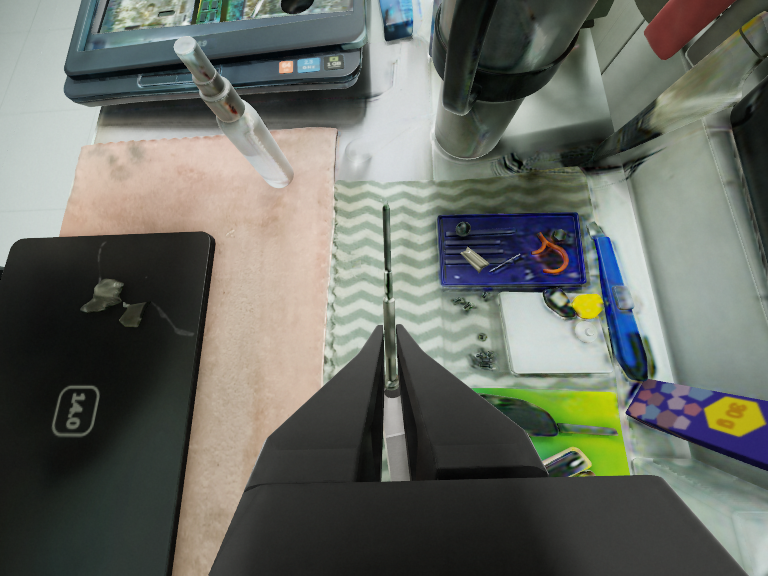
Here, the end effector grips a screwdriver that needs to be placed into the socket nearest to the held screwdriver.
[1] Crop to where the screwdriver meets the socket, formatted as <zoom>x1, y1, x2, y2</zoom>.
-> <zoom>330, 280, 470, 420</zoom>
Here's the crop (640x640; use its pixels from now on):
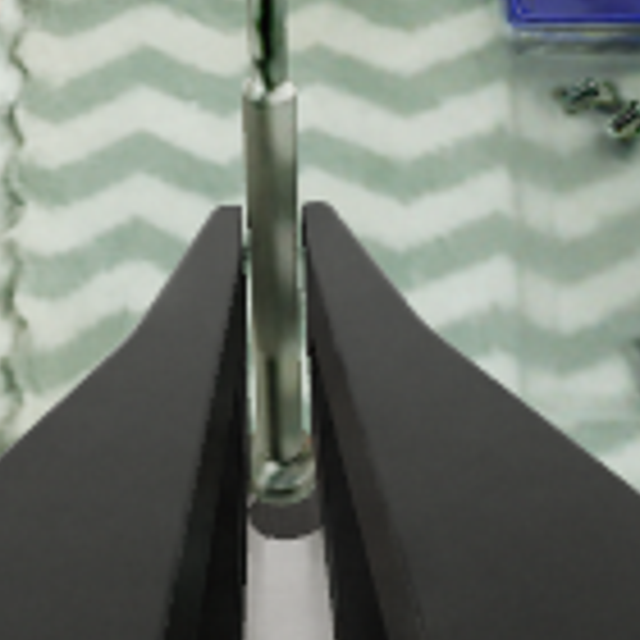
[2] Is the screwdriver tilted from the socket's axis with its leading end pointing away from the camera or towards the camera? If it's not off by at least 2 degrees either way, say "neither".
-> Away
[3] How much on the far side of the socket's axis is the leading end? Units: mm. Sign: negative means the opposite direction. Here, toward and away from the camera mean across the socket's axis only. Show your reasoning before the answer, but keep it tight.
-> Leading end at (280, 475), socket at (290, 511)
Gap along the axis ≈ 8.4 mm
Pushed straight in, it lands at (287, 532)
Its miss has a component of 20.3 px towards the camera
Scale that way ≈ 4.91 px/mm
Offset = 20.3 / 4.91 = 4.1 mm
So: -4.1
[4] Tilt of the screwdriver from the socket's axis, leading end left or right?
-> Left
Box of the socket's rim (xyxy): [247, 484, 332, 540]
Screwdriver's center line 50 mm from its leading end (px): (271, 162)
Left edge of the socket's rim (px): (247, 517)
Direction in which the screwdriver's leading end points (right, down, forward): [0.04, 0.87, 0.49]
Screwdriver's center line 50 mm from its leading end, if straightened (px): (235, 104)
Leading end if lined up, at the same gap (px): (283, 455)
